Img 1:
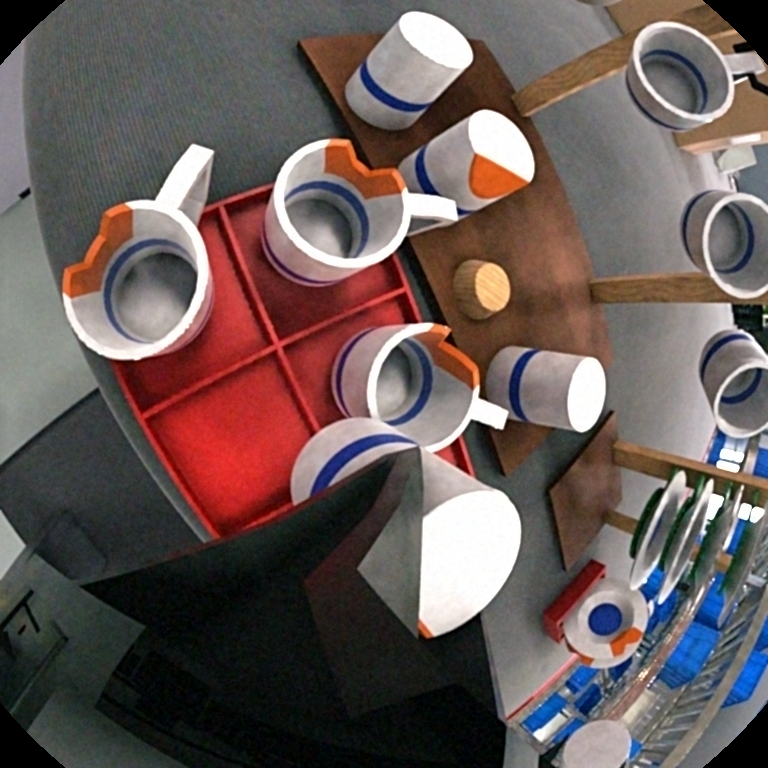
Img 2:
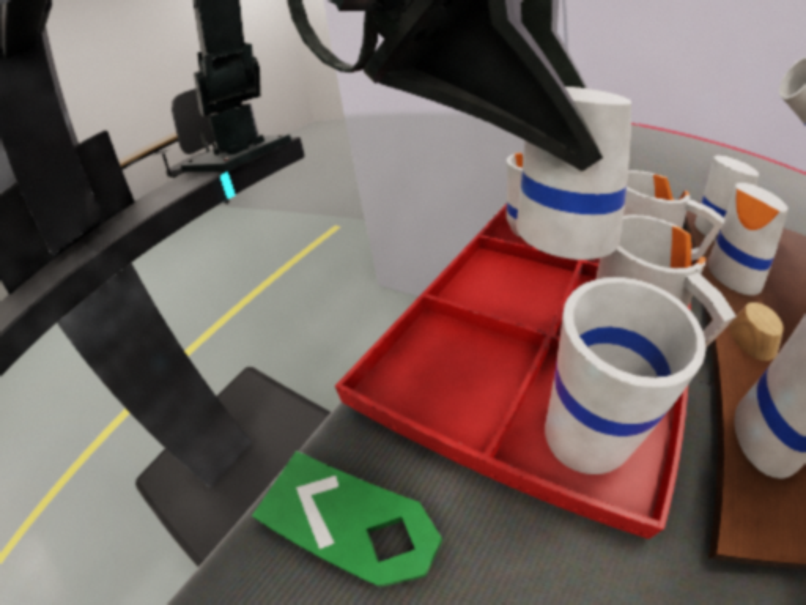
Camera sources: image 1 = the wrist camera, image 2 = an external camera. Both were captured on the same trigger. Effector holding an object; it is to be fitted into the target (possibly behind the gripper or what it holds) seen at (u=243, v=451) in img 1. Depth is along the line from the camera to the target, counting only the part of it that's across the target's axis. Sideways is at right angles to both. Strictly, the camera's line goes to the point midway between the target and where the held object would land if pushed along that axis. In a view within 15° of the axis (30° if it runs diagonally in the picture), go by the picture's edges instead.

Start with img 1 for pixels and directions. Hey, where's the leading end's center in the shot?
(355, 481)

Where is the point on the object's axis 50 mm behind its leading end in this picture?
(422, 543)

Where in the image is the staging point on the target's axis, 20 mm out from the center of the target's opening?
(246, 464)

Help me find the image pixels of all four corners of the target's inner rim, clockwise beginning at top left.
(143, 419), (276, 348), (338, 475), (221, 539)

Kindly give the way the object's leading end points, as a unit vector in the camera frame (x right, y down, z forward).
[-0.44, -0.11, 0.89]

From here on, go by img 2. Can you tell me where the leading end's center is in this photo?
(568, 230)

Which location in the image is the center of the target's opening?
(508, 275)

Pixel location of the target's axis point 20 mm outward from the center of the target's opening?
(509, 248)

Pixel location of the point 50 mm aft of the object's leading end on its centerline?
(578, 129)

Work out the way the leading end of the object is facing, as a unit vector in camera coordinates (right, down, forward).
[0.12, 0.77, 0.63]

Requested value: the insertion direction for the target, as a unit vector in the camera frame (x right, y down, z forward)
[0.13, 0.77, 0.63]

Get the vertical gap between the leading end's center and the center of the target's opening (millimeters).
50.1 mm

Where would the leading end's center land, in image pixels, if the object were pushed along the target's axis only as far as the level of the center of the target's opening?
(556, 309)

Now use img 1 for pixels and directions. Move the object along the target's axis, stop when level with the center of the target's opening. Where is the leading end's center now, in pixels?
(321, 445)

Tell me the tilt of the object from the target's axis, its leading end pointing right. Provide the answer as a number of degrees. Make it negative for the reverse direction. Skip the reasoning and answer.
-1

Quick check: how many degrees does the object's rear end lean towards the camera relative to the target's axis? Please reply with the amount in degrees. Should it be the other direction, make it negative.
0

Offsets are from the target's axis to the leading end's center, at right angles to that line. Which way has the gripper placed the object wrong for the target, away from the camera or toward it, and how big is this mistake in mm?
Away from the camera, 17.3 mm.

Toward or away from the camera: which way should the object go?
Toward the camera
